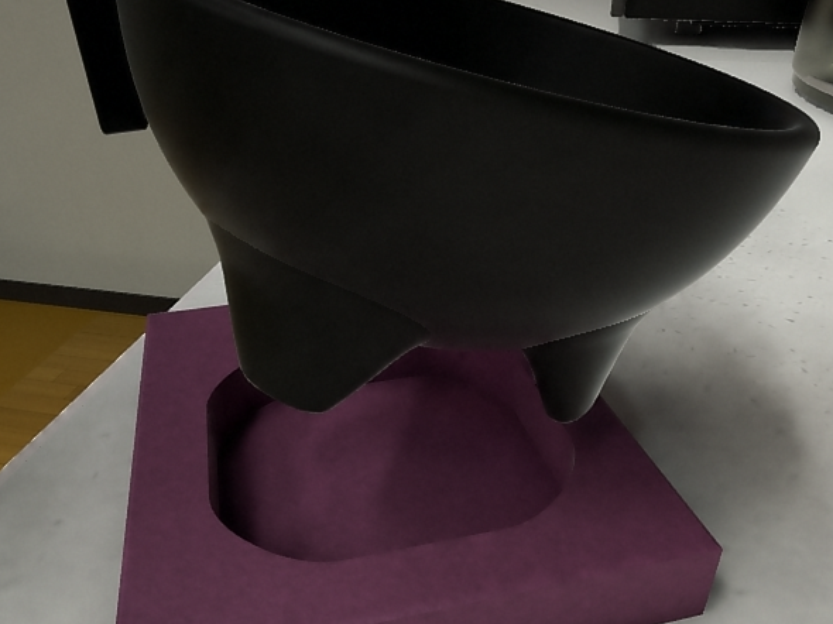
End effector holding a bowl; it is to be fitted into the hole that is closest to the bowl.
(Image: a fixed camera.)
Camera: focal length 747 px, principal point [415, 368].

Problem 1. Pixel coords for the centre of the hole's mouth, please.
[382, 421]
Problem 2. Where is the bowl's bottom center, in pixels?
[401, 321]
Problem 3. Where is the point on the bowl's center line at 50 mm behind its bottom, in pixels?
[460, 92]
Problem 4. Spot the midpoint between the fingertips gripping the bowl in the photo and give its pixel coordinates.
[166, 117]
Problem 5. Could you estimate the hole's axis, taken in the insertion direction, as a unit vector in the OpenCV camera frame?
[0.01, 0.84, 0.55]
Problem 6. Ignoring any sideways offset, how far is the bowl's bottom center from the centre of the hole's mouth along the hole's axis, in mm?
28.7 mm
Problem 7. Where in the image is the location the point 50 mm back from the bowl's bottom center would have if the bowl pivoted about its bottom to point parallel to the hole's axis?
[396, 86]
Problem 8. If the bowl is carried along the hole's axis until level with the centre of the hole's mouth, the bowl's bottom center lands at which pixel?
[404, 424]
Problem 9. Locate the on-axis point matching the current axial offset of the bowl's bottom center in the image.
[378, 318]
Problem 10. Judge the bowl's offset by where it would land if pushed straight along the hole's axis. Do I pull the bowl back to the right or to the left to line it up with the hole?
left
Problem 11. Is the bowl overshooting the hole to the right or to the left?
right
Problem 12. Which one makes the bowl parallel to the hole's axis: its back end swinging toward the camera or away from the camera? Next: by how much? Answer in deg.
Toward, 1.0°
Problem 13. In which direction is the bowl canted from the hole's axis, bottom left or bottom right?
Left
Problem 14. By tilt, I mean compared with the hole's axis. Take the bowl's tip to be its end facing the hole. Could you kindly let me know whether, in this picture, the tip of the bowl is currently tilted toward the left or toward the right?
The tip is tilted toward the left.
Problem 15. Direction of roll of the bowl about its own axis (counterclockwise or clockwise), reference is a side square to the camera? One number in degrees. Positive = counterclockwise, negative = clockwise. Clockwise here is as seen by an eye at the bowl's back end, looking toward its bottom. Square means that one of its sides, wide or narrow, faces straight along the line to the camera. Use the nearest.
20.1
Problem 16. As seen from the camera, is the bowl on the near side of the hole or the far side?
near
